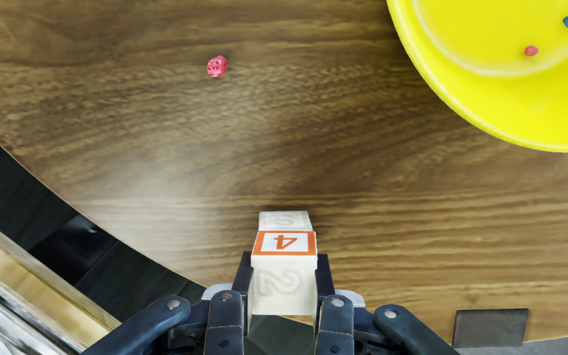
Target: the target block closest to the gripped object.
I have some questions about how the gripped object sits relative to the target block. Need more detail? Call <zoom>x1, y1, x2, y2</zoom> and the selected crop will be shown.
<zoom>240, 210, 340, 310</zoom>
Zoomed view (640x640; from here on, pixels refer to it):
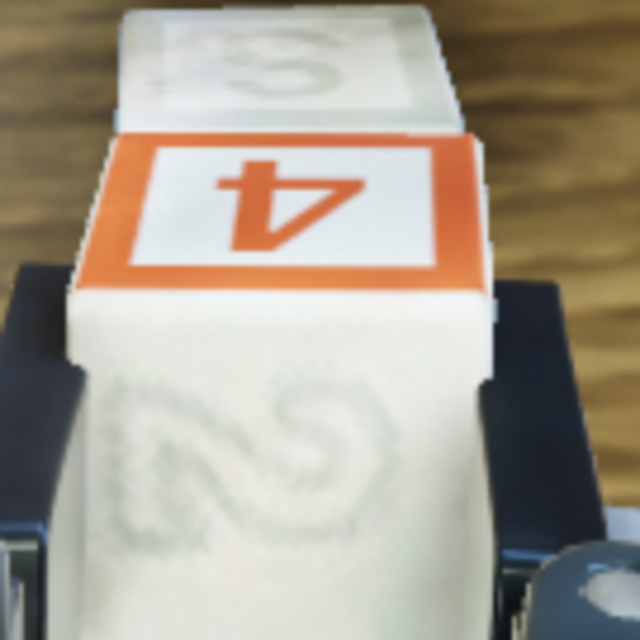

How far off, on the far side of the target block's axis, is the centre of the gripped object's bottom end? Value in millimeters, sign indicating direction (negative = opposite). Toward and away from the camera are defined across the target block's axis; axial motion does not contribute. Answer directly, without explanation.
-0.3

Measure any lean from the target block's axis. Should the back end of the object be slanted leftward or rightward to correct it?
It should be slanted rightward.

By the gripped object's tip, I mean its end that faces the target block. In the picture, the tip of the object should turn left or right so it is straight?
left
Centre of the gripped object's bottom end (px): (294, 301)
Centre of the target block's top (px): (291, 292)
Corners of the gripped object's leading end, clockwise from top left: (112, 122), (480, 130), (471, 474), (116, 465)
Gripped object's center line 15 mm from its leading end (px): (288, 388)
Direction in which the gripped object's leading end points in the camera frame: [0.04, -0.24, 0.97]
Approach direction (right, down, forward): [-0.05, -0.23, 0.97]
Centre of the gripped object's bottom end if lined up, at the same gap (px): (293, 304)
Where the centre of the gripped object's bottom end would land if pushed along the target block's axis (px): (293, 288)
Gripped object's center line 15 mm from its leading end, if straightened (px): (306, 387)
